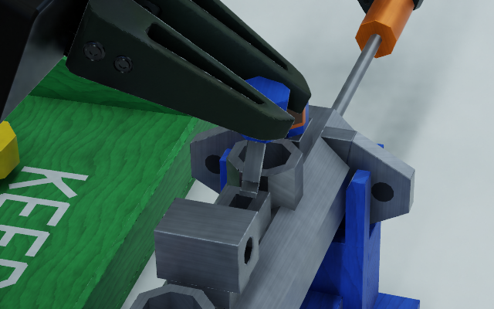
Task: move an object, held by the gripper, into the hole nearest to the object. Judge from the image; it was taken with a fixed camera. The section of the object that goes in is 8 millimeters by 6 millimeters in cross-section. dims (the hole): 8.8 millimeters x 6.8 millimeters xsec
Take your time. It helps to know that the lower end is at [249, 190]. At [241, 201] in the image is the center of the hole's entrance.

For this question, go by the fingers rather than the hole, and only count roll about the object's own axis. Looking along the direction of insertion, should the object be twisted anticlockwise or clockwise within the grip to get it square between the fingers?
clockwise

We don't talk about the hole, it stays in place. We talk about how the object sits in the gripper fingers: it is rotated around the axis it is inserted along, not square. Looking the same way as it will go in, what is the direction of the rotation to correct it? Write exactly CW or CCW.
CW

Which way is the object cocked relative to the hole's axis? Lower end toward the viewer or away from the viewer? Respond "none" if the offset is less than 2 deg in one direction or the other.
Away

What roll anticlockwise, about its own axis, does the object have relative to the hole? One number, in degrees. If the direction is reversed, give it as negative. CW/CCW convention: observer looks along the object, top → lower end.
10

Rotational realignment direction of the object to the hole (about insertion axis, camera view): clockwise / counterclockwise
clockwise

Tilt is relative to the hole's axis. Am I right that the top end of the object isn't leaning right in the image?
No

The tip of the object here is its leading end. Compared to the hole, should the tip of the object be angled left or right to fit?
Right.

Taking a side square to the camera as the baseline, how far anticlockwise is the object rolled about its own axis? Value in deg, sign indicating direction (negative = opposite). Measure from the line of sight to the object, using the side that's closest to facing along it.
-3

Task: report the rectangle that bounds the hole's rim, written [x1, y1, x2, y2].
[227, 193, 254, 210]

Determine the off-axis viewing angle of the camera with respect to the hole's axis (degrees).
56

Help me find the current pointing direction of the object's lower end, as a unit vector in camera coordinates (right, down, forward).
[-0.13, 0.80, 0.59]

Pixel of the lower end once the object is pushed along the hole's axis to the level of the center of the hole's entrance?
[249, 204]

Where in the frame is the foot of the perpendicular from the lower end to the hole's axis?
[240, 188]
